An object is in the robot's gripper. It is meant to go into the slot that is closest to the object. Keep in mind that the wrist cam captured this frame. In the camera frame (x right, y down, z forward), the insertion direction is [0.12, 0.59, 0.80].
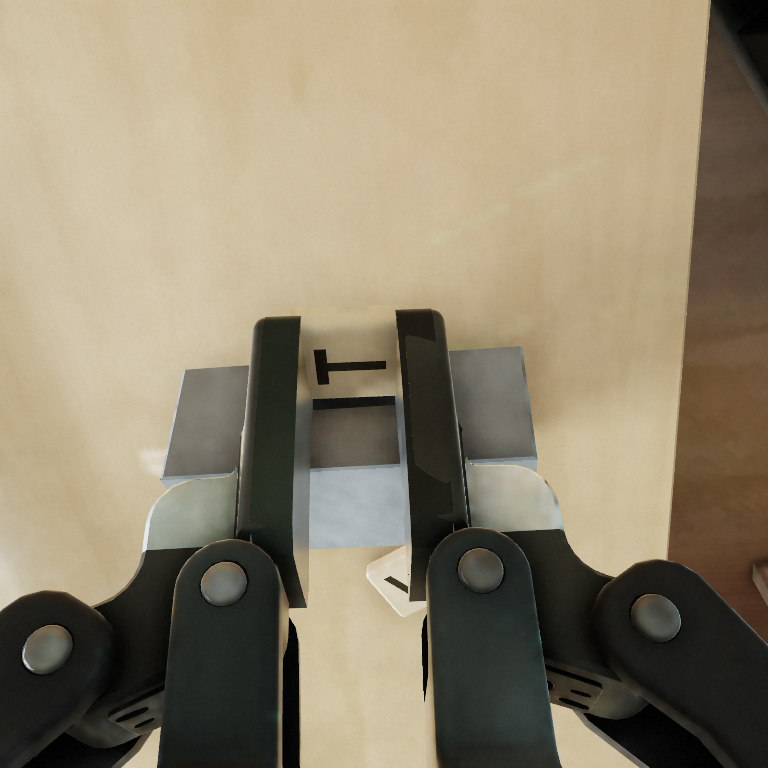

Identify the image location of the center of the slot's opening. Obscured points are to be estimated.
(353, 391)

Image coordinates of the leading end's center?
(353, 389)

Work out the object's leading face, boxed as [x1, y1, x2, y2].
[298, 378, 408, 402]

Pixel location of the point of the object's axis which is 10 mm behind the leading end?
(350, 352)

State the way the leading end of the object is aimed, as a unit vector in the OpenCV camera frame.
[0.00, 0.60, 0.80]

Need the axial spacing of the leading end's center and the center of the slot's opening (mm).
6.9

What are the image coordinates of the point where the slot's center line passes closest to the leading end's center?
(347, 369)

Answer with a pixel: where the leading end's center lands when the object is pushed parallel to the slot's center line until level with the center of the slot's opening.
(358, 412)

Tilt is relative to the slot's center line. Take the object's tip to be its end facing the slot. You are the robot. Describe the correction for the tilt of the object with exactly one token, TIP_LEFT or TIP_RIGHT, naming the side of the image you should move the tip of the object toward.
TIP_RIGHT

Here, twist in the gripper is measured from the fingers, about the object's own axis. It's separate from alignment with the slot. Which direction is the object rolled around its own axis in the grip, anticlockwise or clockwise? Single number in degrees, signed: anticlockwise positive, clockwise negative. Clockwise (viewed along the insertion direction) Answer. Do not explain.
0.2

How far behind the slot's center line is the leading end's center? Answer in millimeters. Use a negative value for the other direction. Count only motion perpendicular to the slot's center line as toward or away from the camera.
-4.7

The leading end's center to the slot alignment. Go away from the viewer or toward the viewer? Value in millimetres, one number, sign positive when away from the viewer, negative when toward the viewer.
4.7

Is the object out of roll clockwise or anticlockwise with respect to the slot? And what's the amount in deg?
3.2 degrees anticlockwise

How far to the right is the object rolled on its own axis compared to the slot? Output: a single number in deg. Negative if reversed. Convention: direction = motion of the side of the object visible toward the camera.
3.2

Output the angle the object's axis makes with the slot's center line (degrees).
6.7
